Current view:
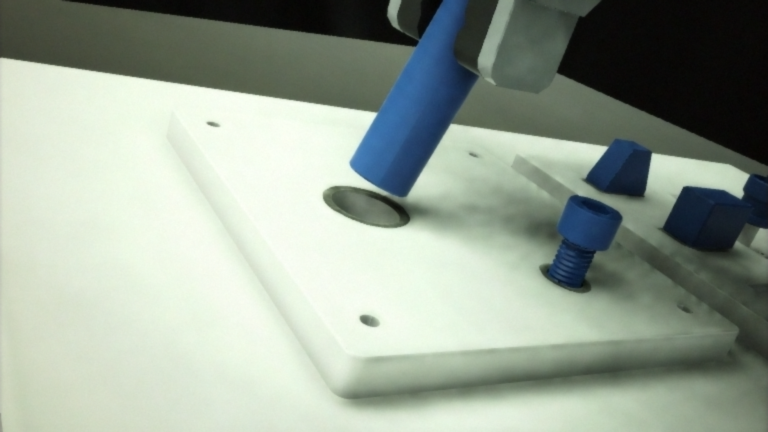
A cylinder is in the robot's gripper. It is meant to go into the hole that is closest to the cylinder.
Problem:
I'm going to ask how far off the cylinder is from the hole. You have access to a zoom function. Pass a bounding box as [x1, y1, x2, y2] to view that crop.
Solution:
[260, 0, 530, 270]
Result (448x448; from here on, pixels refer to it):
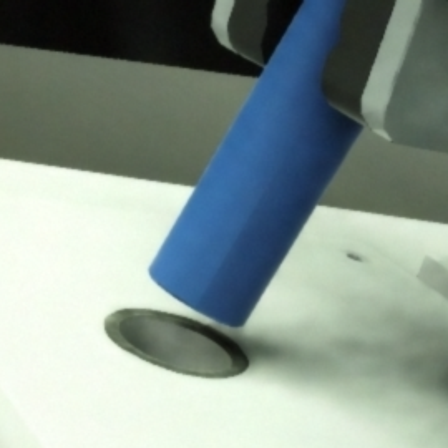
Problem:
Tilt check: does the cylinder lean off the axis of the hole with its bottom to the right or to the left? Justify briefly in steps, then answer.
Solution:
Bottom at (194, 299)
30 mm back along its center line: (302, 115)
If it were straight, that would be at (259, 99)
The difference has a component of 46.6 px to the right
At about 7.32 px/mm, that's 46.6 / 7.32 = 6.4 mm
Its top leans asin(6.4 / 30) = 12° that way, so its bottom points to the left
Answer: left
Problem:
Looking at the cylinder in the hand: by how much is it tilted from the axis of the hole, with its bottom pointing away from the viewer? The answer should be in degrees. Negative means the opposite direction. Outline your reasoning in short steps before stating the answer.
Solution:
If it were straight, the cylinder would be seen about 71° from end-on
It's seen about 80° from end-on
Its top leans 80 - 71 = 9° away from the viewer, so its bottom points toward the viewer
Answer: -9
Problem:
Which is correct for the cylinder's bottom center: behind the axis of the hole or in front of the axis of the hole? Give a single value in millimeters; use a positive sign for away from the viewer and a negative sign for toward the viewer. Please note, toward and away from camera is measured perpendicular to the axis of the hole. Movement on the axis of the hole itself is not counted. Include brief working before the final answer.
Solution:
Bottom at (194, 299), hole at (176, 342)
Gap along the axis ≈ 5.7 mm
Pushed straight in, it lands at (183, 335)
Its miss has a component of 8.7 px away from the viewer
Scale that way ≈ 2.5 px/mm
Offset = 8.7 / 2.5 = 3.5 mm
Answer: +3.5
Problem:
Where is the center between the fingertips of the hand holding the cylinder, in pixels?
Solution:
(327, 105)
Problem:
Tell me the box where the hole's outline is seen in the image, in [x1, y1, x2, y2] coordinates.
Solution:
[118, 315, 233, 370]
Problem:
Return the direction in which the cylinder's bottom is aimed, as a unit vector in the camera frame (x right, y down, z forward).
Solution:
[-0.50, 0.84, 0.20]
